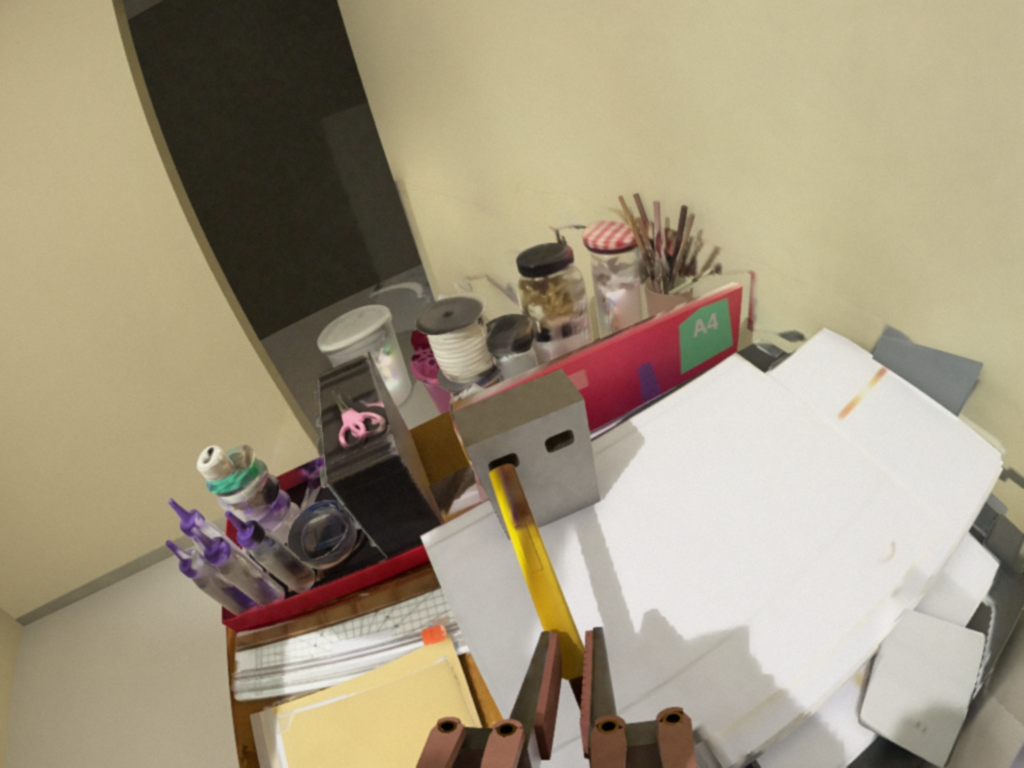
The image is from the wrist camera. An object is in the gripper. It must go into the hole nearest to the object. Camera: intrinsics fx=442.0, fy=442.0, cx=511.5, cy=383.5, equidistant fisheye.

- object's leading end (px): [500, 468]
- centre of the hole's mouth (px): [504, 464]
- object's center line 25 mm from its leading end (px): [515, 509]
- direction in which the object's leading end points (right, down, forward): [-0.31, -0.72, 0.62]
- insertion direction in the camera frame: [-0.30, -0.54, 0.79]
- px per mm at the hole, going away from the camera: 1.2
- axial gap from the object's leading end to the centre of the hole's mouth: 0.94 cm
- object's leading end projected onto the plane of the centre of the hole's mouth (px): [496, 456]

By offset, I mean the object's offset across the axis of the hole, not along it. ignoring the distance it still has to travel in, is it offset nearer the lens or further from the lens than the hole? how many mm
nearer the lens, 8.4 mm

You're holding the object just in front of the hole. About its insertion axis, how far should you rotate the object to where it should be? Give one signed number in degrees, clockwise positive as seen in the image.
+5°

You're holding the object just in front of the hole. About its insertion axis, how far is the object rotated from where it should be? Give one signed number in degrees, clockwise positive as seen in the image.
-5°

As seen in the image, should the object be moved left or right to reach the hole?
Right

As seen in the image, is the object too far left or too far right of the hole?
Too far left

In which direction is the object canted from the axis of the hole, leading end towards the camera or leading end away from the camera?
towards

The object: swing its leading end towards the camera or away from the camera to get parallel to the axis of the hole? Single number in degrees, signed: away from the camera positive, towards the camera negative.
+14

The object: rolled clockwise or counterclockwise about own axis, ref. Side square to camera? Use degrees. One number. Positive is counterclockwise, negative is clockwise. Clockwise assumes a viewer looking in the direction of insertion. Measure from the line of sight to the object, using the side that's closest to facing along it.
+7
